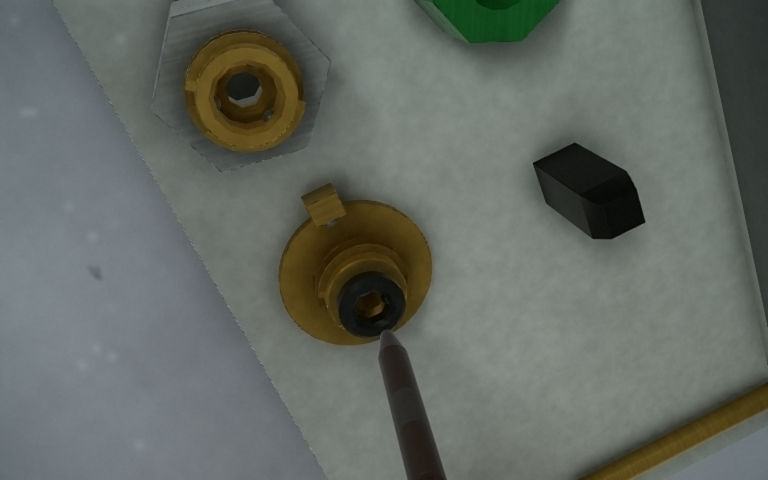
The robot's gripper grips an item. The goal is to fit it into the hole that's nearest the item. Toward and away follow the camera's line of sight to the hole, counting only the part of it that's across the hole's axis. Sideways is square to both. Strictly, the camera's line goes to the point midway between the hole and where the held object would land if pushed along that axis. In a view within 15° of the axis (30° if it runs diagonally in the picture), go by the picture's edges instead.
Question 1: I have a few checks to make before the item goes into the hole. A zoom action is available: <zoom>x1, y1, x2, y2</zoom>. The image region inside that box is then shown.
<zoom>310, 280, 450, 420</zoom>
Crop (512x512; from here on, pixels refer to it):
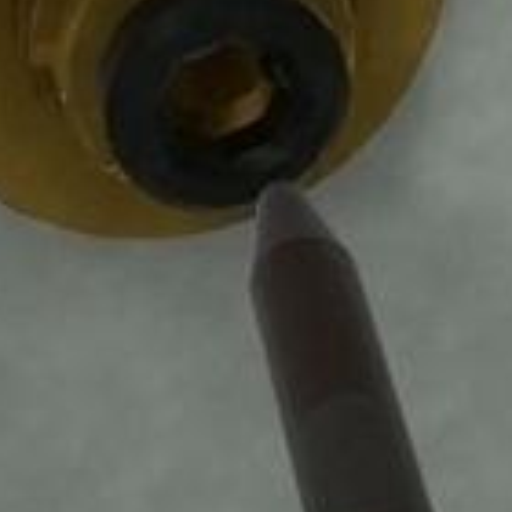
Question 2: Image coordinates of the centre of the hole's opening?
(232, 109)
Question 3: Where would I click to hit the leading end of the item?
(281, 199)
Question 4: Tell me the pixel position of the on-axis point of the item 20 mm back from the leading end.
(326, 362)
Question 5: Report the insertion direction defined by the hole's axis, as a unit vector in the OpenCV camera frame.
[-0.24, -0.36, 0.90]
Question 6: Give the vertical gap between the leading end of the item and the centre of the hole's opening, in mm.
2.1
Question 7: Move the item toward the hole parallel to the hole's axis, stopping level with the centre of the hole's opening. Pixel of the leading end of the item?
(274, 186)
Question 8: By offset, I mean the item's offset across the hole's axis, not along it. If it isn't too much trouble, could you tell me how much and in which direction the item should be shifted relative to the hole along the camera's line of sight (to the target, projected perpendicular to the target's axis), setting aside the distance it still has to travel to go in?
7.2 mm toward the camera
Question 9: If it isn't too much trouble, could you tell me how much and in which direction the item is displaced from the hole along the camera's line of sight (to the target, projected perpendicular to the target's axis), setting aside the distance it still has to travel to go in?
7.2 mm away from the camera
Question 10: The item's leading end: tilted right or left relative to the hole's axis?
right
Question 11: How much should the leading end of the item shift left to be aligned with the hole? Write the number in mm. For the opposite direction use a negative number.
0.2
